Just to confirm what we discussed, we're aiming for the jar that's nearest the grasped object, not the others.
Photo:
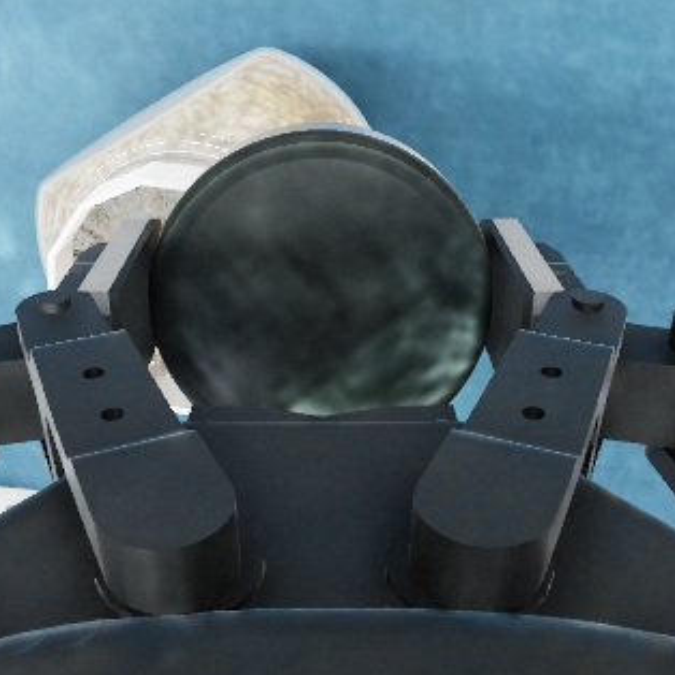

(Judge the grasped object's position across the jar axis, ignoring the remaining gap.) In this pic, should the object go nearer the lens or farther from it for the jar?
Farther
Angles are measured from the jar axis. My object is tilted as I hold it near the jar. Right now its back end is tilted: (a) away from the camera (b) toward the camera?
b
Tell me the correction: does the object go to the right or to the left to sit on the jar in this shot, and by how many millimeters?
To the left, 28 millimeters
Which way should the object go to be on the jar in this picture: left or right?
left
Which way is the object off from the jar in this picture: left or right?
right
